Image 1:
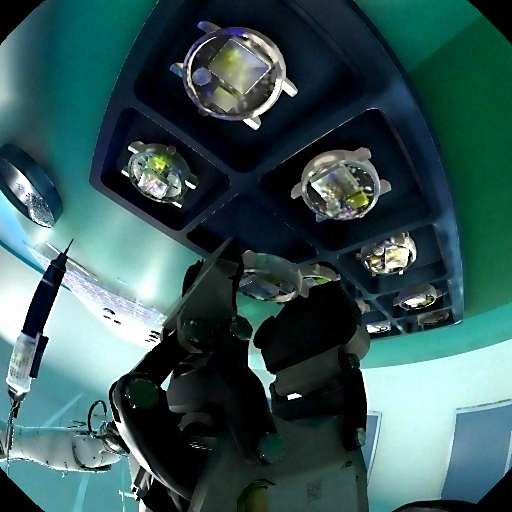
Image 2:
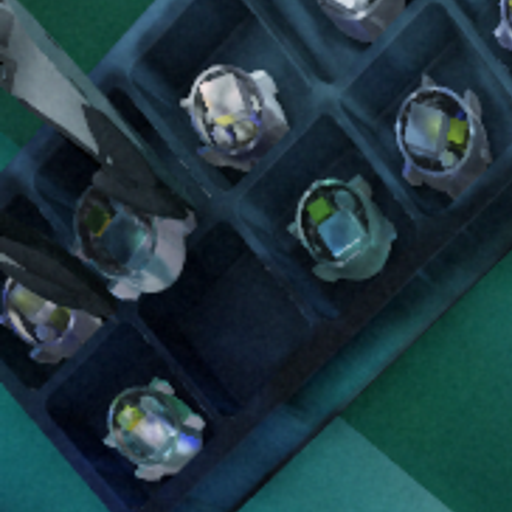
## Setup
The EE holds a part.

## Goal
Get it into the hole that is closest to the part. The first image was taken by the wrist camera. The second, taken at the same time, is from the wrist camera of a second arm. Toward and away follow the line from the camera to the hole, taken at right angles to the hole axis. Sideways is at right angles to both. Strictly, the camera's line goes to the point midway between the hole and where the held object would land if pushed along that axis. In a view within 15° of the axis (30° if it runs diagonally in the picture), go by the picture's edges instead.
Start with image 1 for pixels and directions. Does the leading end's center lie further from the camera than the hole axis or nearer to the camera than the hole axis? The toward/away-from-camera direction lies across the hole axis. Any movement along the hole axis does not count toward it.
nearer

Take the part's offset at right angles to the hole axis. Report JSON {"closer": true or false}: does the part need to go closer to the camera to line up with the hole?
{"closer": false}

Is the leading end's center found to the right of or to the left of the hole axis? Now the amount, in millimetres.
13.1 mm right

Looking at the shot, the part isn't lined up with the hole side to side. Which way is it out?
Right

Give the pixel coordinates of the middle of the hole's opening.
(249,245)

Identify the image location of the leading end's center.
(267,271)

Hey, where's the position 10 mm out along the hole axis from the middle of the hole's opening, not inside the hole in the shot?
(245,259)

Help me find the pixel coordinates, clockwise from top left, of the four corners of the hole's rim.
(184,236), (244,189), (321,255), (252,278)

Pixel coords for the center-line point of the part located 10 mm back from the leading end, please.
(263,288)

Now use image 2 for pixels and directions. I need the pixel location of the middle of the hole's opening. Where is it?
(225,320)

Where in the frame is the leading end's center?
(147,247)

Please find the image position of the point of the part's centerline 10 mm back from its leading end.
(114,228)

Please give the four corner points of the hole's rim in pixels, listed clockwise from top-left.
(223,214), (318,332), (227,422), (133,308)

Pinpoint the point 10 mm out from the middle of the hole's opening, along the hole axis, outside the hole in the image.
(198,305)

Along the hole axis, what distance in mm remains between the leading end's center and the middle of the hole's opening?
20.5 mm

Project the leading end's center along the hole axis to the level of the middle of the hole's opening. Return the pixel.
(207,283)

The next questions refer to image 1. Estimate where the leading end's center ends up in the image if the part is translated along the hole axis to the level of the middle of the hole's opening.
(273,240)

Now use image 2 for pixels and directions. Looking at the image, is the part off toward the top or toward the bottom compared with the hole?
It's off toward the top of the image.

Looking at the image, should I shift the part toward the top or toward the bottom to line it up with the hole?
Shift it toward the bottom of the image.

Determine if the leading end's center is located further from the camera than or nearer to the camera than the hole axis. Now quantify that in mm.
13.4 mm further
